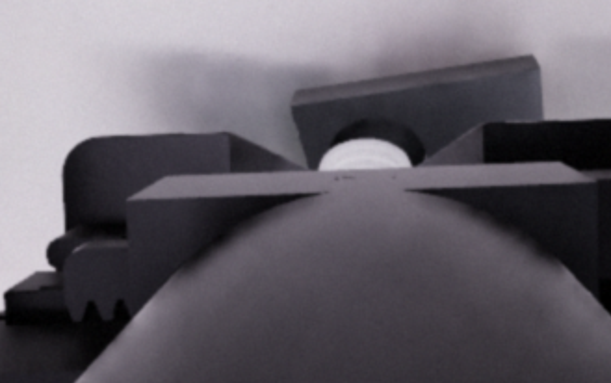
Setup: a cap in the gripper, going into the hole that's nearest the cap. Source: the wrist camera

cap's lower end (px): [365, 169]
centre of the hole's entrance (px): [377, 161]
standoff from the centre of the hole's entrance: 4.7 mm
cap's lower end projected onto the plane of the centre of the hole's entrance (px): [366, 161]
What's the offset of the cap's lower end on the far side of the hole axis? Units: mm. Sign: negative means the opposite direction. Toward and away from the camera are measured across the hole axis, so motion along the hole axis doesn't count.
0.5
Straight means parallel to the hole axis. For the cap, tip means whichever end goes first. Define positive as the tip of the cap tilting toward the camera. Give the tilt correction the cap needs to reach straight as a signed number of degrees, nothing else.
-14
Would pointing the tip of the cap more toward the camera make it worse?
Yes
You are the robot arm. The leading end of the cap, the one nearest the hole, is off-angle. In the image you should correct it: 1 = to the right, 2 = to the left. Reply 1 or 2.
1
